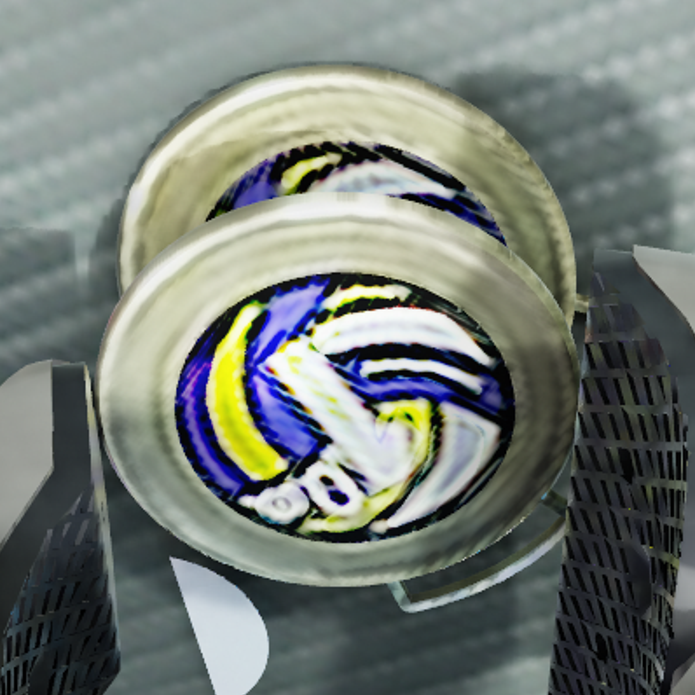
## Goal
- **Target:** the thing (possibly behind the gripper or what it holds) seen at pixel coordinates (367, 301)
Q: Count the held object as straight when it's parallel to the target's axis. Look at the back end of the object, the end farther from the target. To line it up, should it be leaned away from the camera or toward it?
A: Toward it
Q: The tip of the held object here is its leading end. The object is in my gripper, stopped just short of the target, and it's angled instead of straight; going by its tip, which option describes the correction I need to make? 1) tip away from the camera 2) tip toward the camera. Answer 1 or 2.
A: 1
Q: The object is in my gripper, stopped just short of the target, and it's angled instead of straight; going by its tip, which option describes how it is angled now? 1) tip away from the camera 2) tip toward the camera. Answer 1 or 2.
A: 2
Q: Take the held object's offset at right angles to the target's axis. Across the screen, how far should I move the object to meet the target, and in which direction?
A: 1 mm to the left
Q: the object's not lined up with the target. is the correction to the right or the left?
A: to the left
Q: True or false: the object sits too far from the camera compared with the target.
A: True
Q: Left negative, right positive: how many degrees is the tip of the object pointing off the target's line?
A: -6.3°
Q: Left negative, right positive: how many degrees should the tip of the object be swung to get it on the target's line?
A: 6.3°
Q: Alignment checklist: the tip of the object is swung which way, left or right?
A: left
